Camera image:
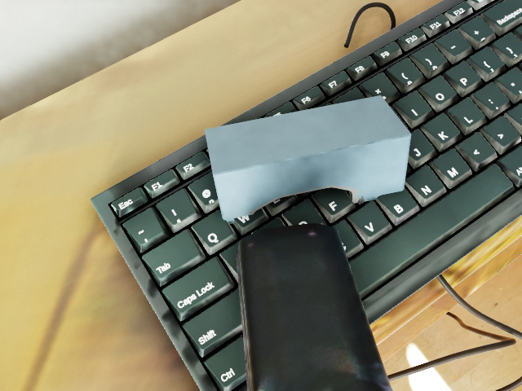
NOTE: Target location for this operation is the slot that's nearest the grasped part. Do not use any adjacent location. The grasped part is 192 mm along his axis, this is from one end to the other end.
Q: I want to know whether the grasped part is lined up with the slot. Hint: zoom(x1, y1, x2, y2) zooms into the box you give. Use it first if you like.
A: zoom(110, 121, 380, 391)
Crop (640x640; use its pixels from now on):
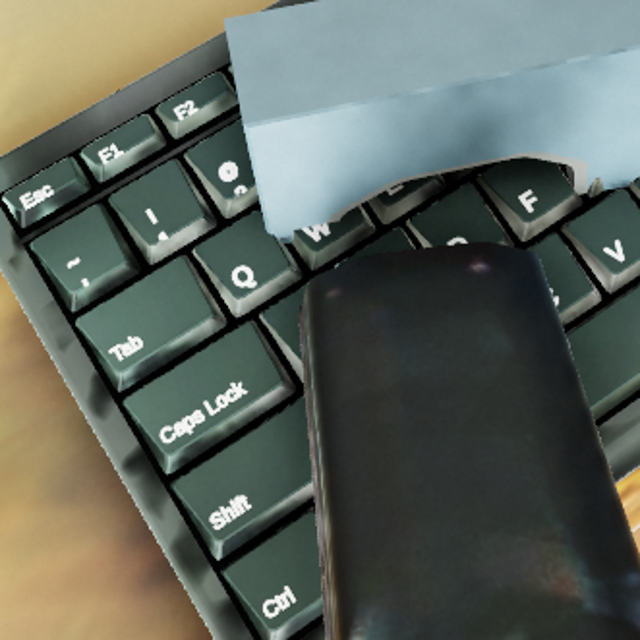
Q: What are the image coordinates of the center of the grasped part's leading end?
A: (415, 267)
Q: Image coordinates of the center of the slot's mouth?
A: (451, 202)
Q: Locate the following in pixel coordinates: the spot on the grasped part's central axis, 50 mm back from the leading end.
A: (450, 457)
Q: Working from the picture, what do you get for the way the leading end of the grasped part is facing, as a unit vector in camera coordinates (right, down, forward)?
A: [-0.08, -0.59, 0.80]
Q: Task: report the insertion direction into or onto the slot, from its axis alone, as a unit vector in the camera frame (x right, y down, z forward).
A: [-0.19, -0.64, 0.74]
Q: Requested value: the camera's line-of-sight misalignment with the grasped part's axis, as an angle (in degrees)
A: 42°
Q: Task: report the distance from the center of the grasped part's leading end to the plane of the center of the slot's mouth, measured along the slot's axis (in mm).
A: 16.0 mm
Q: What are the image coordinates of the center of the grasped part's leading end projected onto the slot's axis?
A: (470, 253)
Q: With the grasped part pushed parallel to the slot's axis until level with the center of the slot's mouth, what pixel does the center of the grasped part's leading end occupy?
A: (399, 215)
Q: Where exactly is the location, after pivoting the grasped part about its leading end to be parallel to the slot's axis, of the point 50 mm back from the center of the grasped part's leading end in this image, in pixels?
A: (480, 467)
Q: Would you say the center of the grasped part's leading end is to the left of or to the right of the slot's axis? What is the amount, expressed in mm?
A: Left, 11.8 mm
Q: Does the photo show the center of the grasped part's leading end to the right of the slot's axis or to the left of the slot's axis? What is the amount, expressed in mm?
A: Left, 11.8 mm
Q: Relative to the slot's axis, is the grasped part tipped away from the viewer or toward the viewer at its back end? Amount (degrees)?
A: Toward, 6°
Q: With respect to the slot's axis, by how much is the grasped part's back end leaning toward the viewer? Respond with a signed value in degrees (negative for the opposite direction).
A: 6
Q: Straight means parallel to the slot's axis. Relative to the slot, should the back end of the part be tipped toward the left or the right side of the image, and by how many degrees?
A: Toward the right side, 5 degrees
